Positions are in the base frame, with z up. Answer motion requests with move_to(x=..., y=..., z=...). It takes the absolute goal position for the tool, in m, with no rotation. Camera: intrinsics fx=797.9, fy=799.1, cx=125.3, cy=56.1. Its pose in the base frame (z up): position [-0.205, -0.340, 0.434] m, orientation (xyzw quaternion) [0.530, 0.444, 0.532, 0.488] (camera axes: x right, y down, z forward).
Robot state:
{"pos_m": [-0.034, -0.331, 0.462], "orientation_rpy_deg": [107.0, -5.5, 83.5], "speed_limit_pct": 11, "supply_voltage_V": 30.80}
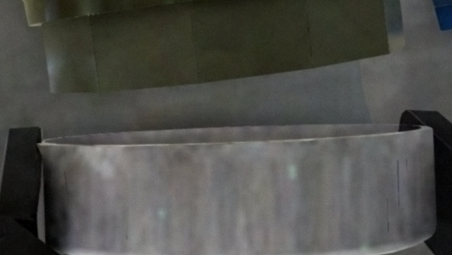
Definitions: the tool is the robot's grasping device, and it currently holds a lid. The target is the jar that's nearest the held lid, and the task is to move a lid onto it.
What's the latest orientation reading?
[107.0, -5.5, 83.5]
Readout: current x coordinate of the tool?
-0.034 m
